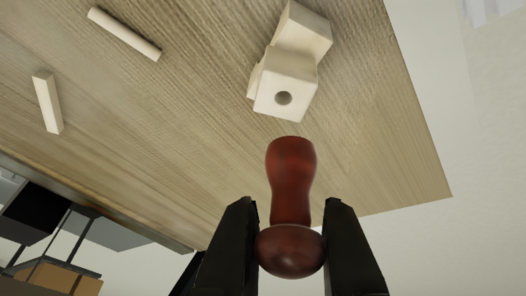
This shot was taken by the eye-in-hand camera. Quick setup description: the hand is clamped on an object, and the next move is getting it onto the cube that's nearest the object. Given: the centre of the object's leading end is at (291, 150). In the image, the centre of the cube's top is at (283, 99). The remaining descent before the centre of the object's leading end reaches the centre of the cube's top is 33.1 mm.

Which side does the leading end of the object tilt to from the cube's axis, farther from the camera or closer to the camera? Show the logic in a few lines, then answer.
Leading end at (291, 150)
50 mm back along its center line: (289, 257)
If it were straight, that would be at (288, 252)
The difference has a component of 5.2 px farther from the camera
At about 1.04 px/mm, that's 5.2 / 1.04 = 5.0 mm
Its rear end leans asin(5.0 / 50) = 6° that way, so its leading end points closer to the camera
So: closer
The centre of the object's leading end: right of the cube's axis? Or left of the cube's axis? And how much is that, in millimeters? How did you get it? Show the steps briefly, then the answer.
Leading end at (291, 150), cube at (283, 99)
Gap along the axis ≈ 33.1 mm
Pushed straight on, it lands at (292, 107)
Its miss has a component of 9.2 px right
Scale that way ≈ 1.79 px/mm
Offset = 9.2 / 1.79 = 5.1 mm
So: right, 5.1 mm
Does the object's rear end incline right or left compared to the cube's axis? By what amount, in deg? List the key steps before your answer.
Leading end at (291, 150)
50 mm back along its center line: (289, 257)
If it were straight, that would be at (288, 252)
The difference has a component of 1.1 px right
At about 2.73 px/mm, that's 1.1 / 2.73 = 0.4 mm
Its rear end leans asin(0.4 / 50) = 0° that way
So: 0 degrees
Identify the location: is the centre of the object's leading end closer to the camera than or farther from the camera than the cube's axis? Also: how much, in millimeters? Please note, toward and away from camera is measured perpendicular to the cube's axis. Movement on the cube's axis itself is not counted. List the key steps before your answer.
Leading end at (291, 150), cube at (283, 99)
Gap along the axis ≈ 33.1 mm
Pushed straight on, it lands at (292, 107)
Its miss has a component of 7.5 px farther from the camera
Scale that way ≈ 1.42 px/mm
Offset = 7.5 / 1.42 = 5.3 mm
So: farther, 5.3 mm
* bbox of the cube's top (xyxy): [251, 70, 319, 124]
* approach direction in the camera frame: [0.09, -0.74, 0.67]
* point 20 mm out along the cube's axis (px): (281, 123)
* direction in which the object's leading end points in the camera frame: [0.07, -0.80, 0.59]
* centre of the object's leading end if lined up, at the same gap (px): (280, 142)
